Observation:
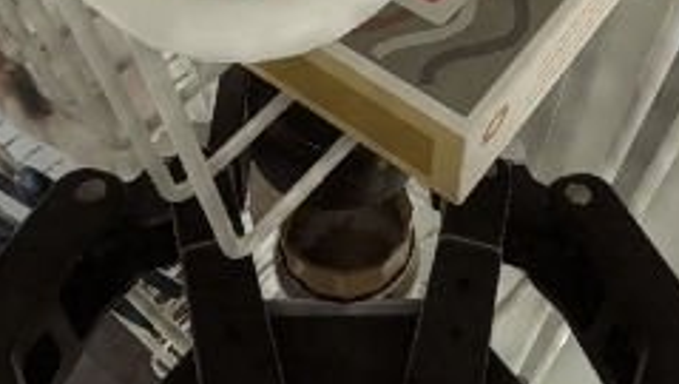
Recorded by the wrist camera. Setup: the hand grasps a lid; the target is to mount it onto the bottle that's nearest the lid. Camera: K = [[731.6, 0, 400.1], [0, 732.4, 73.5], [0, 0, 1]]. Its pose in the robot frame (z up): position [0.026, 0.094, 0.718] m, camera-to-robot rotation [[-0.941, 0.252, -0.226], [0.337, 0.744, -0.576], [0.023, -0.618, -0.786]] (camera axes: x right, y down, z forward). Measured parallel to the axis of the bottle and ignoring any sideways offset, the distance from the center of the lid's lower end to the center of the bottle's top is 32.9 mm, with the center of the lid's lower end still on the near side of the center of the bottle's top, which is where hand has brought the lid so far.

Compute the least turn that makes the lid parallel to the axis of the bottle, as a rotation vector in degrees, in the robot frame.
[2, 4, 0]
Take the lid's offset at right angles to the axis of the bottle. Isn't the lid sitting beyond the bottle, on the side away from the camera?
Yes
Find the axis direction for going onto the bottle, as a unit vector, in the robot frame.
[0.00, 0.00, -1.00]
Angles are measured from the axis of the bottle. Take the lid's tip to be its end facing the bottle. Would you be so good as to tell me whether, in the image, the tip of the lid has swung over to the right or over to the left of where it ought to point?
It has swung 4° over to the left.
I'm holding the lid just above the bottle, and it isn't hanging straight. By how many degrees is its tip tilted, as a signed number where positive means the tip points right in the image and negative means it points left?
-4°
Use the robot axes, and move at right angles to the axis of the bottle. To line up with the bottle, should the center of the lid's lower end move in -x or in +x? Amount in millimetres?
+x, 1 mm
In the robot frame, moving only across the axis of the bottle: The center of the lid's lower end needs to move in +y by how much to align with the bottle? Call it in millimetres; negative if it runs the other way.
5
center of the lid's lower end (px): (337, 131)
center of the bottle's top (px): (344, 211)
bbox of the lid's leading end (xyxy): [248, 62, 424, 211]
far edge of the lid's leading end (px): (331, 62)
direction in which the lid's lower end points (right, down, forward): [-0.10, 0.61, 0.78]
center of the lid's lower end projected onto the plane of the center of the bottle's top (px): (342, 195)
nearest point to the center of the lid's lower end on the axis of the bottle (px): (339, 148)
